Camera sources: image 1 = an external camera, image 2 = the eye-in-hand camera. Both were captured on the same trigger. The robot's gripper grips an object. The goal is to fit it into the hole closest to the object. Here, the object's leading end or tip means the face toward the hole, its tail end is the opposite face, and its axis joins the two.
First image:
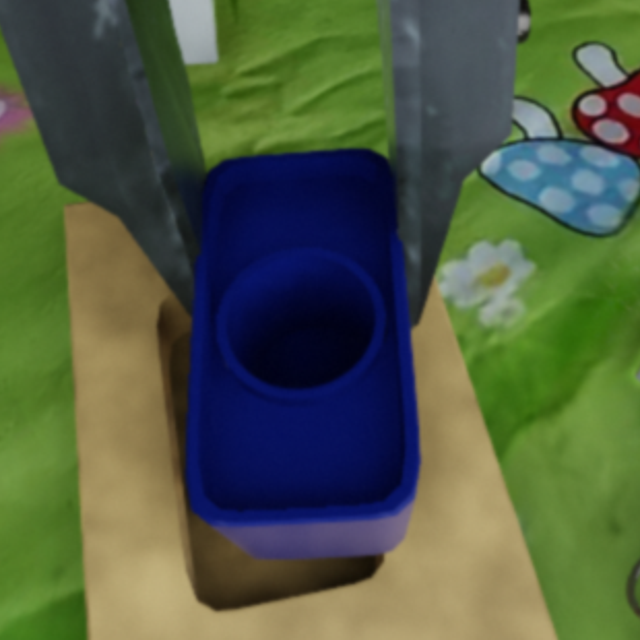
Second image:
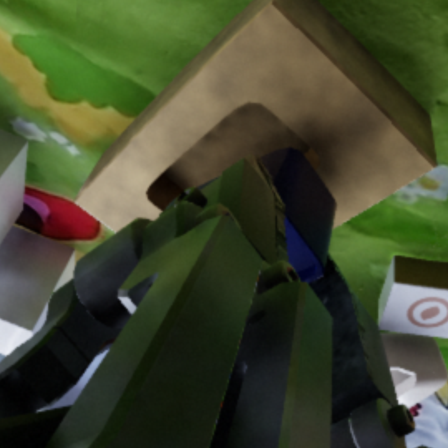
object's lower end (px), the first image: (318,394)
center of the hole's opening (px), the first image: (262,421)
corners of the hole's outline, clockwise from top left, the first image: (152,293), (319,267), (396,575), (190,619)
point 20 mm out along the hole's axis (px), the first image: (256,356)
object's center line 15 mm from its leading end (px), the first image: (307,349)
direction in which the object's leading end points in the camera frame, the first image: [0.08, 0.47, 0.88]
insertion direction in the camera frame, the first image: [-0.03, 0.52, 0.85]
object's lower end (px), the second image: (249,204)
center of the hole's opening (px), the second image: (226,179)
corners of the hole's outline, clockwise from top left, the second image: (139,193), (251,94), (328,163), (208,245)
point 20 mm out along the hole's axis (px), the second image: (209,231)
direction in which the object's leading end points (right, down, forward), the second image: [0.29, -0.62, 0.73]
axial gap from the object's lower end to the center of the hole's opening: 3 mm
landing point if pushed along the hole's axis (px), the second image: (252,195)
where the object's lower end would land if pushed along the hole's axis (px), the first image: (318,404)

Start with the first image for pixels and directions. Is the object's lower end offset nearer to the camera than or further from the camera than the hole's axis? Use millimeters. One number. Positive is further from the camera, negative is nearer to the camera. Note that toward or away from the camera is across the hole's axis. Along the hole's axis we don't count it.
2

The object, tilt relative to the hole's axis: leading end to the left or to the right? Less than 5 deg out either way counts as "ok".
right

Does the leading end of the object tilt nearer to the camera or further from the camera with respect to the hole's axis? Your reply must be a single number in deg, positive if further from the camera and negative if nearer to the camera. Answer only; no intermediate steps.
3

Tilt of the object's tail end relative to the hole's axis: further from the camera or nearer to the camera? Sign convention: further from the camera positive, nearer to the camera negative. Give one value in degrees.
-3

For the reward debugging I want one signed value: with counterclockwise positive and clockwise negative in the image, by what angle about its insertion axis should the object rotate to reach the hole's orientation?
10°
